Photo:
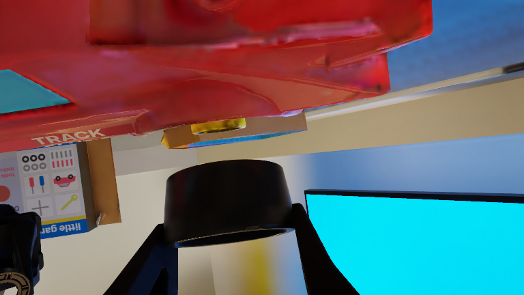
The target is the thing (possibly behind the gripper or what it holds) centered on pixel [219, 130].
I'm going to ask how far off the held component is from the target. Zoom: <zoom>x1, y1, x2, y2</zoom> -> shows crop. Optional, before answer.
<zoom>110, 70, 310, 270</zoom>
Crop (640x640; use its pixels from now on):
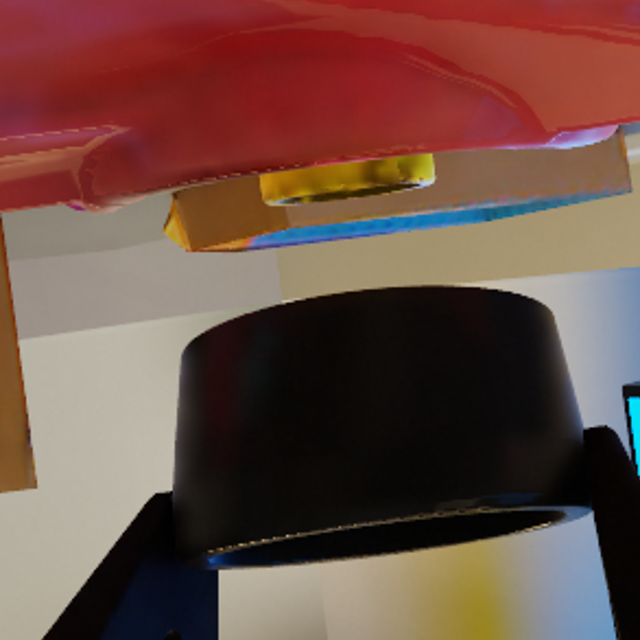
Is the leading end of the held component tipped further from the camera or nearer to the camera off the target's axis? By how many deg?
Further, 18°
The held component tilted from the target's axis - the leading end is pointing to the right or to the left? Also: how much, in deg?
Right, 2°
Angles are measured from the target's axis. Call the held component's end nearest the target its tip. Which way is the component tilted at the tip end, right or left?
Right
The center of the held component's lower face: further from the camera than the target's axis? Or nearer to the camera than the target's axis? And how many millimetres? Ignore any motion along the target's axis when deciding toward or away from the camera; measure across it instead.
Unclear from this view: probably between 1 mm further and 17 mm further. A closer look or another angle would help.
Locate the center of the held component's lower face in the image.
(371, 342)
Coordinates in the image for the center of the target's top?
(350, 194)
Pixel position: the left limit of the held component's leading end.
(182, 364)
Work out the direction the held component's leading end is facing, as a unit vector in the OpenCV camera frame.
[-0.13, -0.94, 0.32]
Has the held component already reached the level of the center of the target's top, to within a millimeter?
No
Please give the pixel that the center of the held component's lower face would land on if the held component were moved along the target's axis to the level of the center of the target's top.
(351, 195)
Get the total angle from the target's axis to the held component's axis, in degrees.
19°
